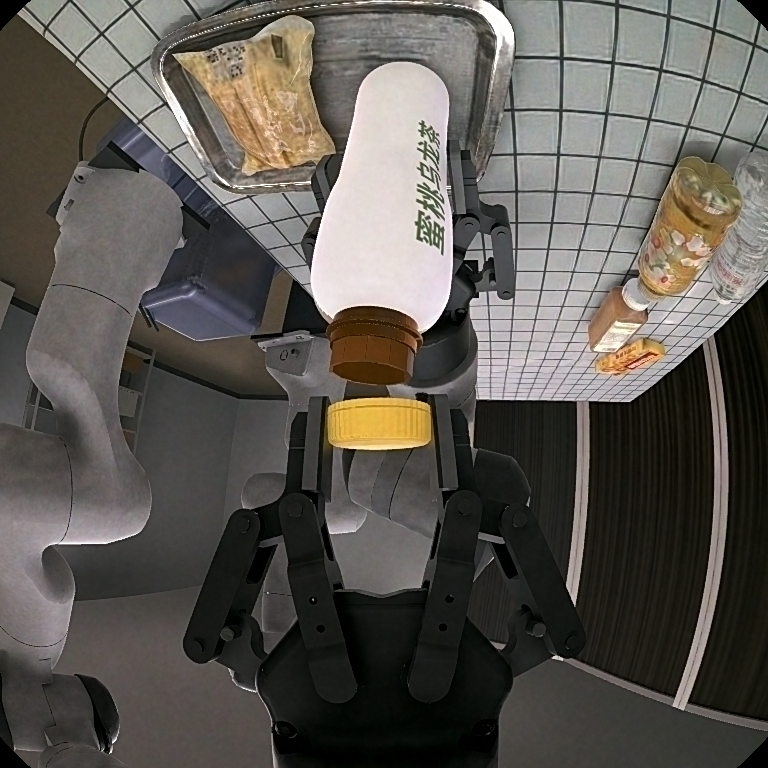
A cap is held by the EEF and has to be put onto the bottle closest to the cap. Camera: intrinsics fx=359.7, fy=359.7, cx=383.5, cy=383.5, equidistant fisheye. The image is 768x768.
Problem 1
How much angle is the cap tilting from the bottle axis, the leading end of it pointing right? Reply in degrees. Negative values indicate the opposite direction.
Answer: -6
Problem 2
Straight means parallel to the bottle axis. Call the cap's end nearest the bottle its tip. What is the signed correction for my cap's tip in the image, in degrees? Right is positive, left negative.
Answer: 6°
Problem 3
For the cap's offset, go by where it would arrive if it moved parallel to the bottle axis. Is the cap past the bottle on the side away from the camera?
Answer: No
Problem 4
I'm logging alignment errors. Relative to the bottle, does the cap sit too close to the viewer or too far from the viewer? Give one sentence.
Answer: It sits too close to the viewer.
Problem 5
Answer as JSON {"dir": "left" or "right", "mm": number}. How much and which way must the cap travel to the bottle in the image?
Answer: {"dir": "left", "mm": 5.1}
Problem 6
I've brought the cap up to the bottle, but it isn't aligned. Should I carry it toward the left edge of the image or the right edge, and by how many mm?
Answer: The left edge, 5.1 mm
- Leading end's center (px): (379, 409)
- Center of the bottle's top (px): (369, 374)
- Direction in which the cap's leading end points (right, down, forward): [-0.02, -0.96, 0.27]
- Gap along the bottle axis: 14.7 mm
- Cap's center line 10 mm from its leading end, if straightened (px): (376, 435)
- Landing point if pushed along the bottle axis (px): (382, 372)
